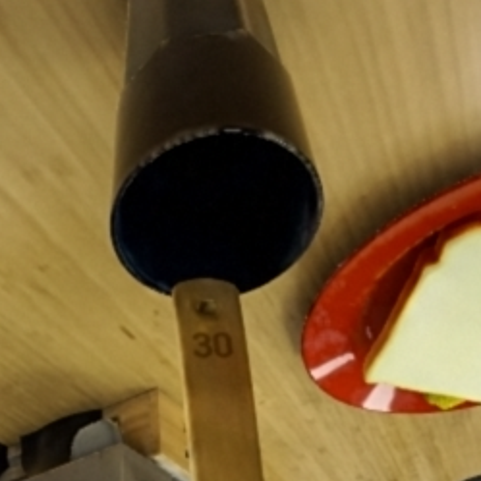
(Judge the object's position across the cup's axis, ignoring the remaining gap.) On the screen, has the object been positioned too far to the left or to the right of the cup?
It has been positioned too far to the left.
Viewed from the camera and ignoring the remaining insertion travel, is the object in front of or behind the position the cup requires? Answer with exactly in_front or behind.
behind
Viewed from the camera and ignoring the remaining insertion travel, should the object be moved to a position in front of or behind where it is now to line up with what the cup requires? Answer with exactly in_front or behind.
in_front
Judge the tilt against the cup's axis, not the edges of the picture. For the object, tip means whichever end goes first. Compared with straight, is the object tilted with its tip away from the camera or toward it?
It's tilted with its tip away from the camera.
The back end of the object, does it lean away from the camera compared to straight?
No
